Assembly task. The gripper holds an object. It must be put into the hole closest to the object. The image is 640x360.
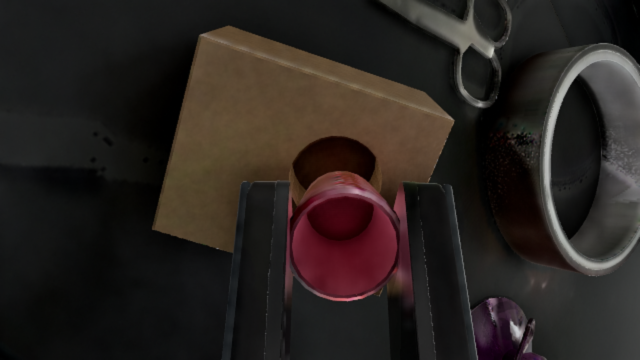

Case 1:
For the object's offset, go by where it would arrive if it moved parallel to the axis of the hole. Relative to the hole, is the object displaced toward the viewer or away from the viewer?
Away from the viewer
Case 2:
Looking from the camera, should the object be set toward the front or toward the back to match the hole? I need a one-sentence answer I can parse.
It should be set toward the front.
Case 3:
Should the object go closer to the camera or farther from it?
Closer
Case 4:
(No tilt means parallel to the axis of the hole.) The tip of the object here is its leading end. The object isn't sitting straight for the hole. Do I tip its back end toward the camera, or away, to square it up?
Away
